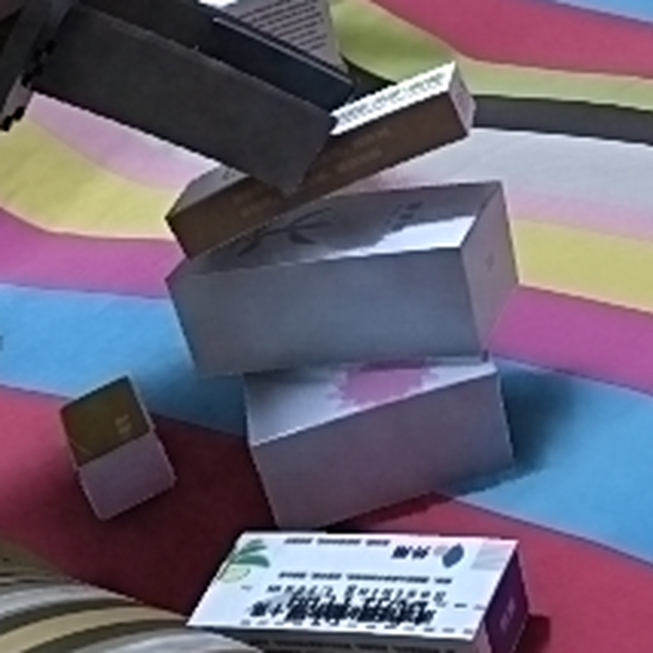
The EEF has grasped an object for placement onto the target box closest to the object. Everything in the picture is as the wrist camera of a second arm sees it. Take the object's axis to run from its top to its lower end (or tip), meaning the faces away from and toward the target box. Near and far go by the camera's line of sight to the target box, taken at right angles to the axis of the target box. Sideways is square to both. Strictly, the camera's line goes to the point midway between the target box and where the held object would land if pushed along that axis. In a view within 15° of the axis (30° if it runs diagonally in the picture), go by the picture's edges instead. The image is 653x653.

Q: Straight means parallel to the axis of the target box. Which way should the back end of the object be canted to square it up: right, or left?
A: It should be canted right.
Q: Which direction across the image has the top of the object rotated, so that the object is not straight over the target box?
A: Left
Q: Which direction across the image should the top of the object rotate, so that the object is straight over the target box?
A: Right
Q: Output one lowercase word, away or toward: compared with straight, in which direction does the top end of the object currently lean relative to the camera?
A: away
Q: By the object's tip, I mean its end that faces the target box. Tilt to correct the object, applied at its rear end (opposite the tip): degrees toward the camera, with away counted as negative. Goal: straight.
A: 6°
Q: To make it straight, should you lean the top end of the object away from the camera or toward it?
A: toward
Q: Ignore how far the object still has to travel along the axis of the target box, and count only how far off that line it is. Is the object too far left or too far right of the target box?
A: right
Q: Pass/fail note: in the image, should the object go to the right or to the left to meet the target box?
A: To the left
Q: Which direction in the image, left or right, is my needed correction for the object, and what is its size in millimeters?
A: Left, 2.8 mm
